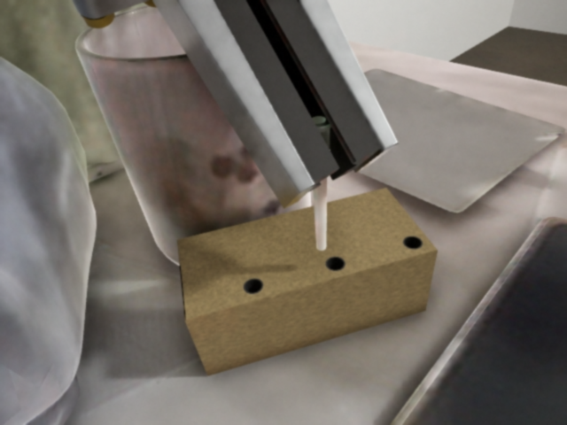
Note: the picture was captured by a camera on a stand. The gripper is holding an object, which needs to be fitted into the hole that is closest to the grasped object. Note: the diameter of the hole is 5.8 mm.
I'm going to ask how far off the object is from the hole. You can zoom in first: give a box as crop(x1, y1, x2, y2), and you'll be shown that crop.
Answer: crop(260, 160, 410, 310)
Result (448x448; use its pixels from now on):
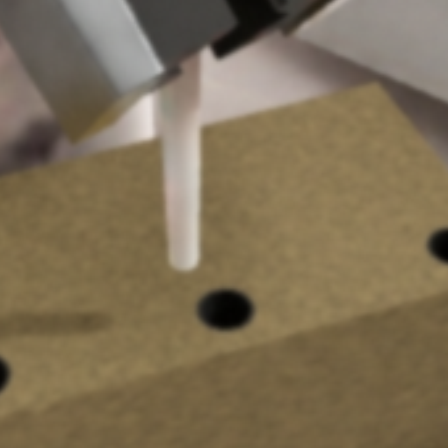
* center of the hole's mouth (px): [225, 309]
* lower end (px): [183, 260]
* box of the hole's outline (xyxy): [200, 291, 250, 328]
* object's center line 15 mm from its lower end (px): [179, 161]
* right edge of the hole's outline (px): [250, 308]
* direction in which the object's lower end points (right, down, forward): [0.09, 0.74, 0.66]
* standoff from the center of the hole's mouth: 9 mm
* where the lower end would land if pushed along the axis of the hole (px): [187, 316]
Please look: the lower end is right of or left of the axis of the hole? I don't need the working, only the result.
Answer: left
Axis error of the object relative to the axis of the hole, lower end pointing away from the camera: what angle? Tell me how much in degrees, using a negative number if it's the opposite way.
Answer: +2
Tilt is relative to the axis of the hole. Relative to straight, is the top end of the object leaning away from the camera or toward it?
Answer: It leans 2 degrees toward the camera.
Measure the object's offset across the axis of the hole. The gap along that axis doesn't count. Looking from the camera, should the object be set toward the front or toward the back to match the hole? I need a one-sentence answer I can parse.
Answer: It should be set toward the back.
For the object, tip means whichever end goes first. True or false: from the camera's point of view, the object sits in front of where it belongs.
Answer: True
